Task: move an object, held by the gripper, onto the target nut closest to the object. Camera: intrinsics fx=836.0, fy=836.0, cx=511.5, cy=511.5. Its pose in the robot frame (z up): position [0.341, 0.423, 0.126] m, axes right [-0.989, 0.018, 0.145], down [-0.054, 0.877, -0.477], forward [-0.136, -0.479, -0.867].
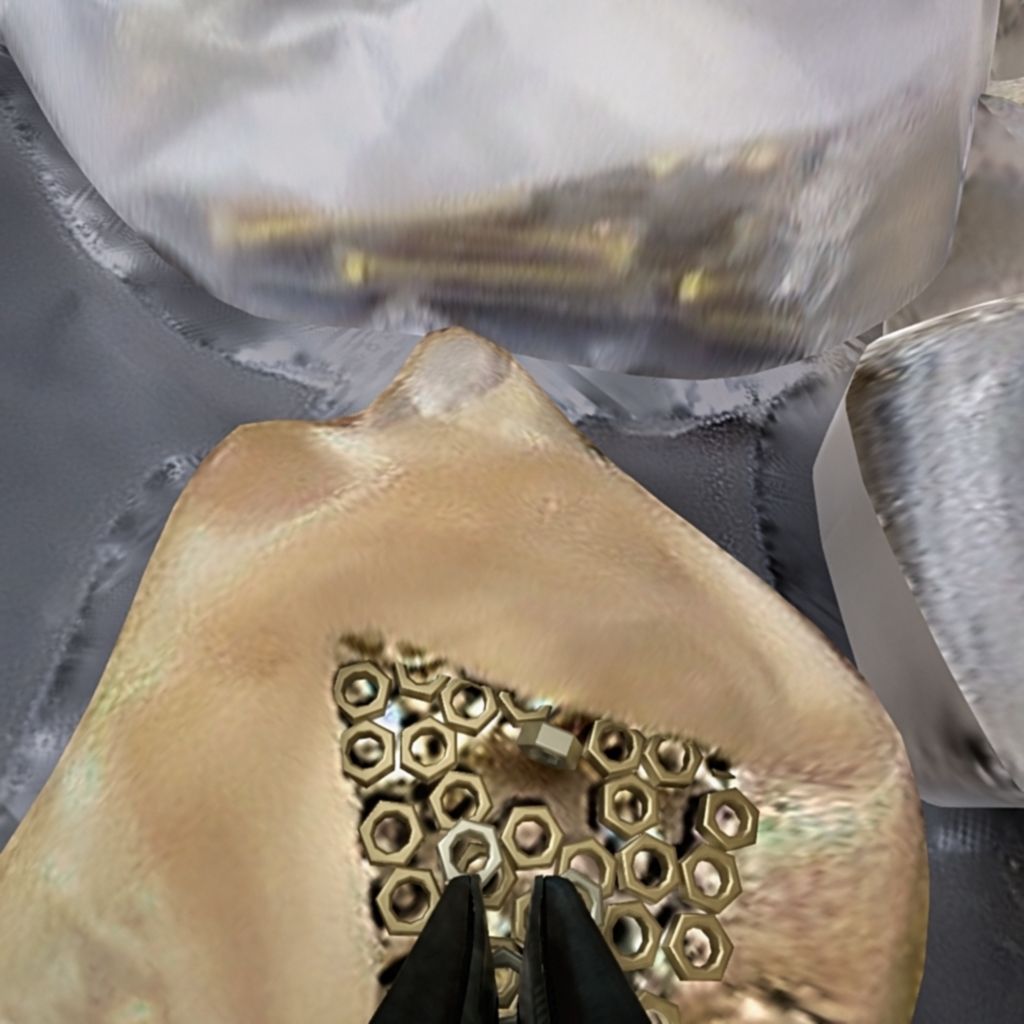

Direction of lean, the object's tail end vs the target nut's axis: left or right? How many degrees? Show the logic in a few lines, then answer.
Leading end at (503, 989)
10 mm back along its center line: (503, 998)
If it were straight, that would be at (517, 991)
The difference has a component of 13.5 px left
At about 9.58 px/mm, that's 13.5 / 9.58 = 1.4 mm
Its tail end leans asin(1.4 / 10) = 8° that way, so its leading end points right
=> Left, 8°

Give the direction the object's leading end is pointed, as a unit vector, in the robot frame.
[-0.14, -0.06, -0.99]

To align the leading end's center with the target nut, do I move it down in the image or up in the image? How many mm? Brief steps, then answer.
Leading end at (503, 989), target nut at (493, 971)
Gap along the axis ≈ 10.2 mm
Pushed straight on, it lands at (492, 987)
Its miss has a component of 16.1 px down in the image
Scale that way ≈ 9.16 px/mm
Offset = 16.1 / 9.16 = 1.8 mm
=> Up, 1.8 mm

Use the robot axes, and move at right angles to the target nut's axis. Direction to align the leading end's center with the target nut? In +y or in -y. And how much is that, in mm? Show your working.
Move right ≈ 0.1 mm, along [-1.00, 0.02, 0.00]
Move down in the image ≈ -1.8 mm, along [0.02, 1.00, 0.00]
y: 0.1 × 0.02 + -1.8 × 1.0 = -1.8 mm
=> -y, 1.8 mm

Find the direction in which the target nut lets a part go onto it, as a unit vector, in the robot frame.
[0.00, 0.00, -1.00]

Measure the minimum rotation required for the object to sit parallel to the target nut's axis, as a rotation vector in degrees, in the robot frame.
[4, -8, 0]

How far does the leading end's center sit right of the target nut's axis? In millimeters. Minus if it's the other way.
-0.1

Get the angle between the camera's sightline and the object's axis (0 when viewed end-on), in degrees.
5°

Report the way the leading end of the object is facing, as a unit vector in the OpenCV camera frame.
[0.00, 0.43, 0.91]

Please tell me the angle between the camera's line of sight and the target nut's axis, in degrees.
7°
